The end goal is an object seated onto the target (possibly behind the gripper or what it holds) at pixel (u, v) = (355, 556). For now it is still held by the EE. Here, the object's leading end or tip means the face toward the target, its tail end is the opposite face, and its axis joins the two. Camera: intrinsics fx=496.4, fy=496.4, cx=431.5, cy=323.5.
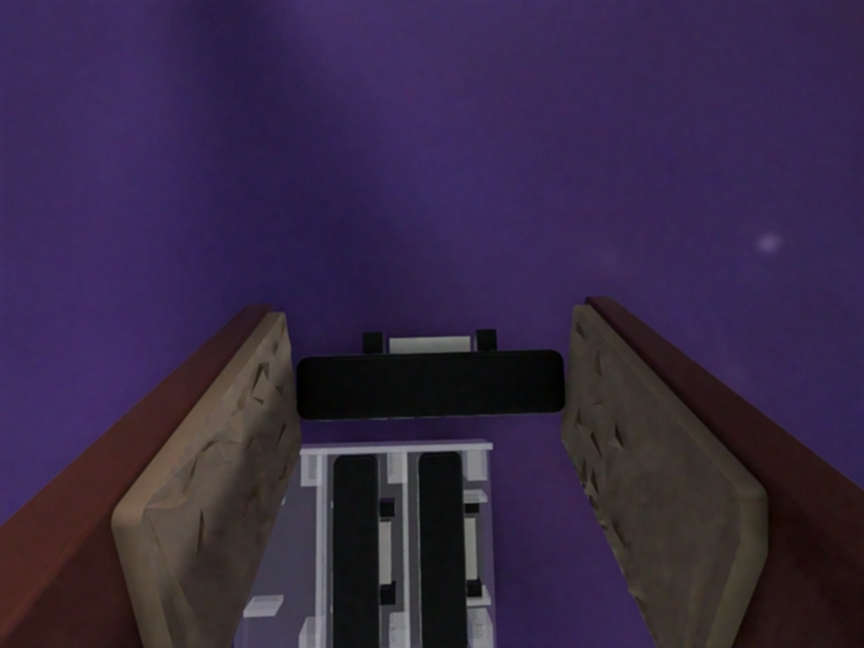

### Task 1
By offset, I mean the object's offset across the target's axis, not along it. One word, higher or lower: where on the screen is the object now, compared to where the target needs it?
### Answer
higher
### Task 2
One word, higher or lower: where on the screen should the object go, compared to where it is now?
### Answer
lower
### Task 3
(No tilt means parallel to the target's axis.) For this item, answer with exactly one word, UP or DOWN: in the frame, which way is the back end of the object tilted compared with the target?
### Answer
DOWN
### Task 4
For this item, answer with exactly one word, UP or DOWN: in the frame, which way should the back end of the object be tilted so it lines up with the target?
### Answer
UP
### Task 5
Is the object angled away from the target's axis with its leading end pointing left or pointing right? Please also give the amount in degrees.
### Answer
3 degrees right
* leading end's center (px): (430, 374)
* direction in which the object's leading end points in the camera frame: [-0.01, 0.11, 0.99]
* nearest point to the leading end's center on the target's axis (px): (339, 614)
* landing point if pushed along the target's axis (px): (423, 378)
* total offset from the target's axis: 0.0380 m
